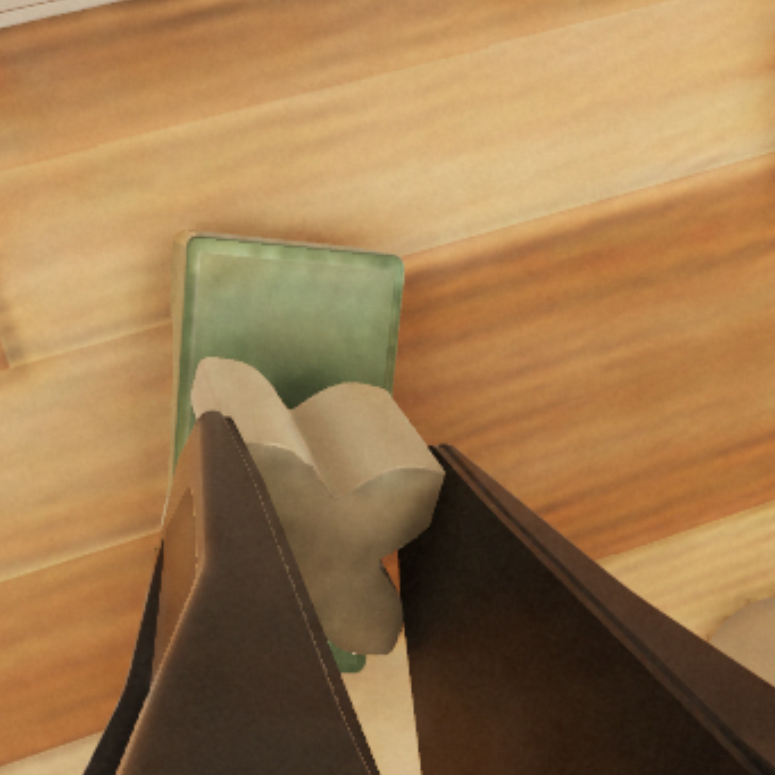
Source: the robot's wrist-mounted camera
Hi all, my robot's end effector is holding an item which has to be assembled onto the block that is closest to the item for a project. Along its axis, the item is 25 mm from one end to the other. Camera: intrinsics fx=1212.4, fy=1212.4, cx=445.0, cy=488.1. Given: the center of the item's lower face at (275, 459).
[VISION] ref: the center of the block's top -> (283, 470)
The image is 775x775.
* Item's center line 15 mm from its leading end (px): (299, 514)
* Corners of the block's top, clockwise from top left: (188, 235), (408, 257), (367, 676), (161, 677)
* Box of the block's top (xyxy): [161, 235, 408, 677]
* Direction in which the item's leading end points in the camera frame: [-0.31, -0.43, 0.85]
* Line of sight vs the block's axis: 15°
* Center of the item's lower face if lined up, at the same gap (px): (302, 497)
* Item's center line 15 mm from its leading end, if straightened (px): (294, 487)
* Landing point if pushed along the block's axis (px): (258, 435)

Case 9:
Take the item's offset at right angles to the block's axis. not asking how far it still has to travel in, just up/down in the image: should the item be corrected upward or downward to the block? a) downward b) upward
a

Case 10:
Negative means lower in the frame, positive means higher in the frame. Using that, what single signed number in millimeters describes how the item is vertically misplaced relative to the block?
+5 mm

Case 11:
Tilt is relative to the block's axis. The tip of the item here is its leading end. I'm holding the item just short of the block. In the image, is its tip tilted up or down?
Up

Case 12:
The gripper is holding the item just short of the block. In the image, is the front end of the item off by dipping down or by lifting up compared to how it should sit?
up

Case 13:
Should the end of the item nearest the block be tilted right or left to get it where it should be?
right

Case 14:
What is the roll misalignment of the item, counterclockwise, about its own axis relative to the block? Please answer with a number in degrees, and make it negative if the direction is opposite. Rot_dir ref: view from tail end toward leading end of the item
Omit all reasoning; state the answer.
-7

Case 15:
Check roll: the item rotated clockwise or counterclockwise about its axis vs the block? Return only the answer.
Clockwise

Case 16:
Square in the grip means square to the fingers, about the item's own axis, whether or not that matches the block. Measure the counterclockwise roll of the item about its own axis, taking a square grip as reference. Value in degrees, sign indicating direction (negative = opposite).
-1
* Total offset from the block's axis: 0.6 cm
